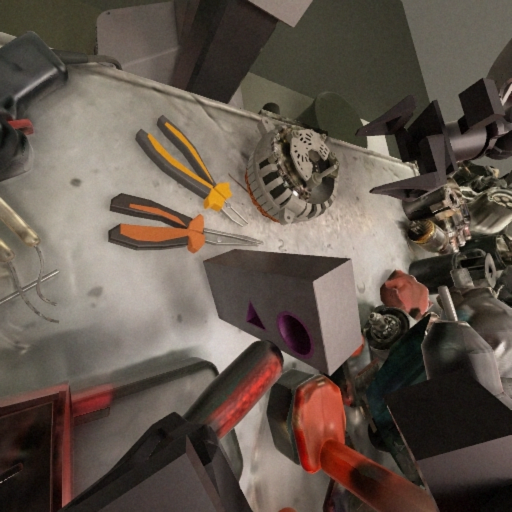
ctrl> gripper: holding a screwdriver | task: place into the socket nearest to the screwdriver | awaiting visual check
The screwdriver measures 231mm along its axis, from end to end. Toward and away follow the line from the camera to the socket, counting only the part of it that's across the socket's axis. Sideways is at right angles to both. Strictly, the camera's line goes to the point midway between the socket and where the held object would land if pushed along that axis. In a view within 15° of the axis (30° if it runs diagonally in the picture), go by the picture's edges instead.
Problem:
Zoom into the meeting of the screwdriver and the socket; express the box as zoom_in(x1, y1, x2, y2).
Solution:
zoom_in(140, 300, 330, 490)
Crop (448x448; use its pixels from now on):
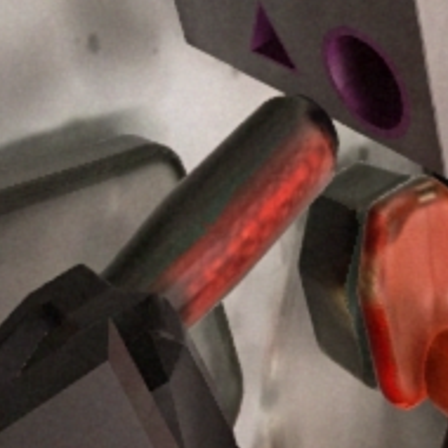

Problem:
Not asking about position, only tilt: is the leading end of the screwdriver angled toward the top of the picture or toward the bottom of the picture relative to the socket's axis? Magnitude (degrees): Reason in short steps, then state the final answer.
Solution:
Leading end at [313, 121]
50 mm back along its center line: [199, 250]
If it were straight, that would be at [177, 221]
The difference has a component of 35.9 px toward the bottom of the picture
At about 4.11 px/mm, that's 35.9 / 4.11 = 8.7 mm
Its tail end leans asin(8.7 / 50) = 10° that way, so its leading end points toward the top of the picture
Answer: 10° up
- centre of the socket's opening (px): [364, 82]
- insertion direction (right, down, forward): [0.76, -0.32, 0.57]
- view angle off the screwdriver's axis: 61°
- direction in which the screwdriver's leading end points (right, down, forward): [0.64, -0.43, 0.64]

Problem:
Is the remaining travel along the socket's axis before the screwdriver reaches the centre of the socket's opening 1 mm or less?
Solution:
no
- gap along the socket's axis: 21.7 mm
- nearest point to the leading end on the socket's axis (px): [316, 117]
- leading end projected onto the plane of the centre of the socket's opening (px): [361, 86]
